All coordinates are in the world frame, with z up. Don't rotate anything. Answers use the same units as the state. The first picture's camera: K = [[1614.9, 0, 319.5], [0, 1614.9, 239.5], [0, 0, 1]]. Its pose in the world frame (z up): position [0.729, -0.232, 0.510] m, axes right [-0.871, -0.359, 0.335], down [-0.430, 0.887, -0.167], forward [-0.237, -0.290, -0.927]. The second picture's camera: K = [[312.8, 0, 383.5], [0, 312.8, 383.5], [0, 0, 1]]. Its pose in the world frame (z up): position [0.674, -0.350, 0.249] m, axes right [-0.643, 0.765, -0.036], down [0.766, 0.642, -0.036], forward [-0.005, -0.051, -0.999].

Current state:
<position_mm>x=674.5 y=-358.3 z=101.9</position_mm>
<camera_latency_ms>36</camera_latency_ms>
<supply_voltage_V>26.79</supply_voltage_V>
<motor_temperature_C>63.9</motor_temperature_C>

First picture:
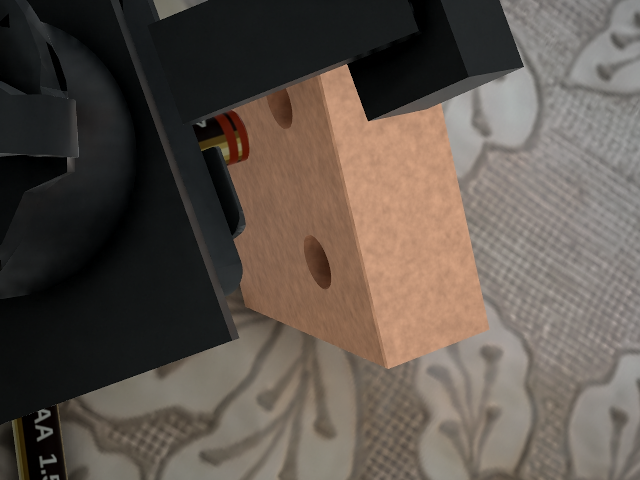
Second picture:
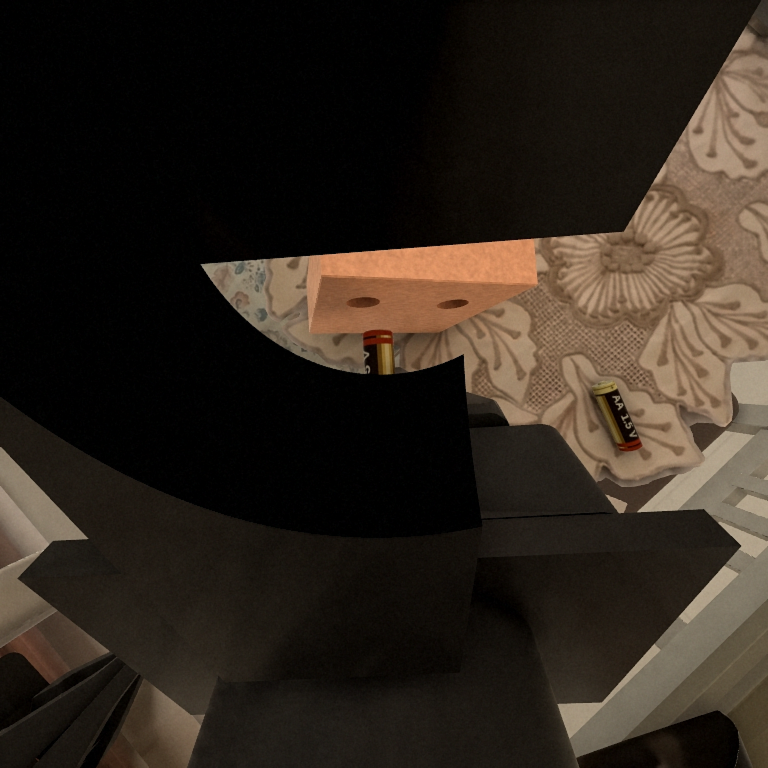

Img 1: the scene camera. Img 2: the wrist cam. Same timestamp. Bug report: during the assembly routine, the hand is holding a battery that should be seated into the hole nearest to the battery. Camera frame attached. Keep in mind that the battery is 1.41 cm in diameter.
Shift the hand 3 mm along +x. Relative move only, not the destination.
x=3.0 y=0.0 z=0.0
